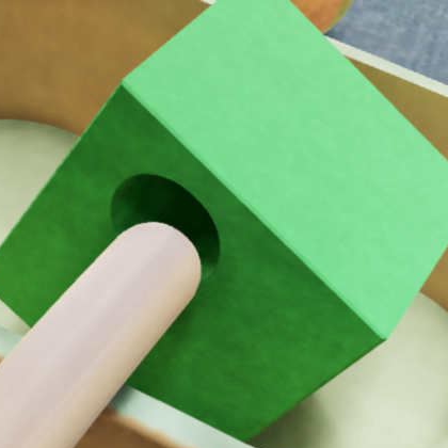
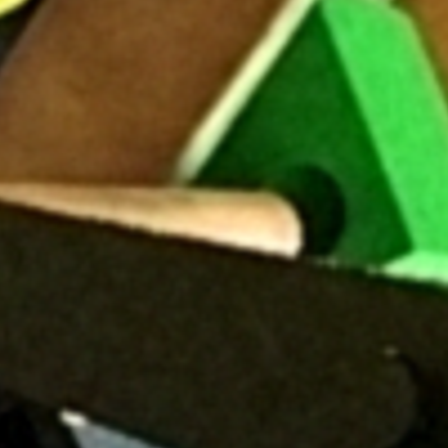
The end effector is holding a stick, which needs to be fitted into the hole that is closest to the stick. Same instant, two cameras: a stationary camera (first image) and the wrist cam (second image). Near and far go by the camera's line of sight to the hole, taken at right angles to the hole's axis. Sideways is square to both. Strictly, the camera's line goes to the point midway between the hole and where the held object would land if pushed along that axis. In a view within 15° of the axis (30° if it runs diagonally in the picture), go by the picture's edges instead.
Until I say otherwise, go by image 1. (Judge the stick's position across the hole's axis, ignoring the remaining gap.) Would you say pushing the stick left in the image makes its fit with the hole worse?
No
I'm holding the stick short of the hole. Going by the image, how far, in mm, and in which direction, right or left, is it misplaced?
2.9 mm, right
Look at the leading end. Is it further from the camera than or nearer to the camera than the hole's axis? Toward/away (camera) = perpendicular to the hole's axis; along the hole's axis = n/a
nearer
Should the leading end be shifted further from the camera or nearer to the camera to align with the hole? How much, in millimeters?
2.6 mm further
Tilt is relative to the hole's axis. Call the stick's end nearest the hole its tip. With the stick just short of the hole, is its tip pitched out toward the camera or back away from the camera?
Back away from the camera
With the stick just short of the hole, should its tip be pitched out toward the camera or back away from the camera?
Out toward the camera
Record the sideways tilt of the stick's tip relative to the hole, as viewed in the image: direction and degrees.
Left, 3°
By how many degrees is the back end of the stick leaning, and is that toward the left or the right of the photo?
3°, toward the right.
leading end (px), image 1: (167, 253)
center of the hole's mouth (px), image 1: (164, 230)
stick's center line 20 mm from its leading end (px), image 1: (111, 322)
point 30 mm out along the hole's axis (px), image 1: (65, 333)
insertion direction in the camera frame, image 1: [0.46, -0.61, 0.65]
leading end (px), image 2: (274, 233)
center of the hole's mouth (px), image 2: (297, 216)
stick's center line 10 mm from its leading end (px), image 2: (244, 234)
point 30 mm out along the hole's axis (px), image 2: (210, 203)
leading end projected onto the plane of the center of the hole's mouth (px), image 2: (289, 235)
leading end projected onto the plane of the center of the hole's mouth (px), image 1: (184, 234)
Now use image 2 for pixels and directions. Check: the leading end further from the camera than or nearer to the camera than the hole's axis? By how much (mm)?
1.1 mm further
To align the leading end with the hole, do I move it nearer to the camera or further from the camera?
nearer
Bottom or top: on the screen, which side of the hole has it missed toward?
bottom
